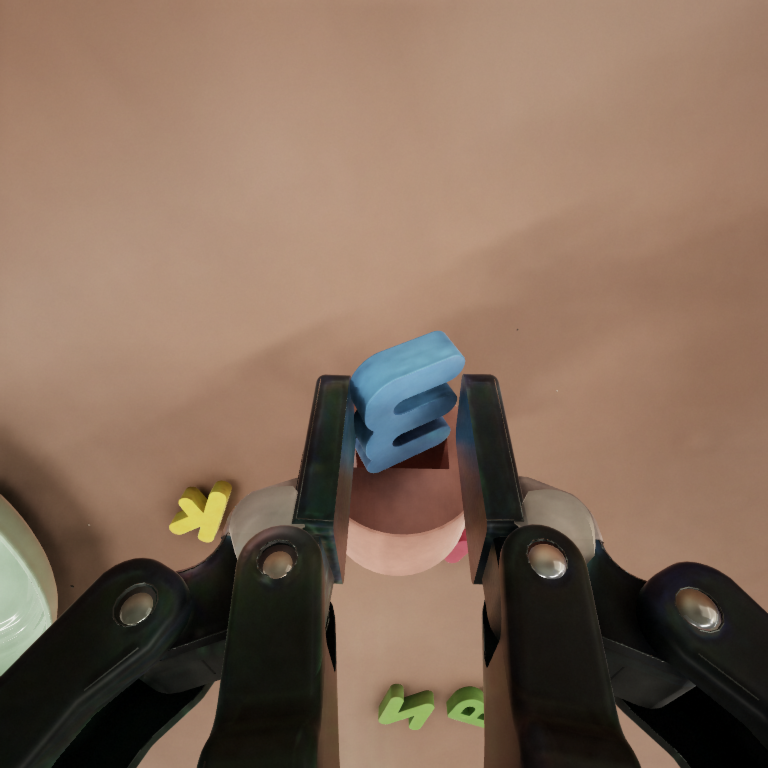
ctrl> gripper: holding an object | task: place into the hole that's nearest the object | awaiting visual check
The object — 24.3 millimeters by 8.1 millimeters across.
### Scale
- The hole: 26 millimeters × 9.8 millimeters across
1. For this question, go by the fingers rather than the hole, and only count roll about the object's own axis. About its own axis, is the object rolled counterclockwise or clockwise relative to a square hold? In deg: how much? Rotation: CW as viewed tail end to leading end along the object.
counterclockwise, 27°

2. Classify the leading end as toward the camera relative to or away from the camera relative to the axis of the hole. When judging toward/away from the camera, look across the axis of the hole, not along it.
toward

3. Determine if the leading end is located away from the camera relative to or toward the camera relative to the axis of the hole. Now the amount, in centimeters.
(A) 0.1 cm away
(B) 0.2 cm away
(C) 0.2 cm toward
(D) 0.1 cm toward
D

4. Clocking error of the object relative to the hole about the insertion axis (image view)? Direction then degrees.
CCW 28 deg

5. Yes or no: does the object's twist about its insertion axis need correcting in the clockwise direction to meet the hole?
Yes

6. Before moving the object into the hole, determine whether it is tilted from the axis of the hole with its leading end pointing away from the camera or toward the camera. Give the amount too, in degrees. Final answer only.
toward, 1°
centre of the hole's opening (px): (400, 452)
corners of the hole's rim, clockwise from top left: (354, 435), (446, 437), (449, 469), (352, 467)
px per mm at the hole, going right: 3.7
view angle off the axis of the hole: 29°
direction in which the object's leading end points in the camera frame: [-0.01, 0.61, 0.79]
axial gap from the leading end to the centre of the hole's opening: 0.4 cm
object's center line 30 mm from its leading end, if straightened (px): (406, 377)
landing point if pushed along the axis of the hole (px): (400, 454)
